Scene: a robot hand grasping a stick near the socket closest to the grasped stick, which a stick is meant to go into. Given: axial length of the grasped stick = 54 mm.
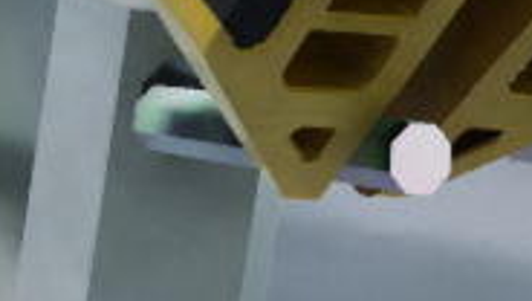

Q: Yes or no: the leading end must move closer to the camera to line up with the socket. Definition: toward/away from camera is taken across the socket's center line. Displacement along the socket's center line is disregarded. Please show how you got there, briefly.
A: Leading end at x=162, y=118, socket at x=175, y=101
Gap along the axis ≈ 4.0 mm
Pushed straight in, it lands at x=142, y=110
Its miss has a component of 26.9 px closer to the camera
Scale that way ≈ 6.74 px/mm
Offset = 26.9 / 6.74 = 4.0 mm
Answer: no
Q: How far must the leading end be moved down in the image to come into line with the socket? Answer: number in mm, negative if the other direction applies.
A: -2.4
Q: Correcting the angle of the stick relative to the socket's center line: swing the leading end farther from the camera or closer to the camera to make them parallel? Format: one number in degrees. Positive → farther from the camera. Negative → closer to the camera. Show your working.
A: If it were straight, the stick would be seen about 38° from end-on
It's seen about 30° from end-on
Its tail end leans 38 - 30 = 8° closer to the camera, so its leading end points farther from the camera
Answer: -8
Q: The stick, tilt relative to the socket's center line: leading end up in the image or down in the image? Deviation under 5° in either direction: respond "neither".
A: down
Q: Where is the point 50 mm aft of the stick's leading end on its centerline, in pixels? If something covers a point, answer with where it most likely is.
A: x=398, y=155
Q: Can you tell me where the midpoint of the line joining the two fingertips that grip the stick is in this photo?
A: x=307, y=165
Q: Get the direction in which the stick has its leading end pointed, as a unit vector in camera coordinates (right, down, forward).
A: [-0.44, -0.05, 0.90]
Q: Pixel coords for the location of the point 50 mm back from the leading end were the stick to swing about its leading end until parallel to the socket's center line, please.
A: x=432, y=230
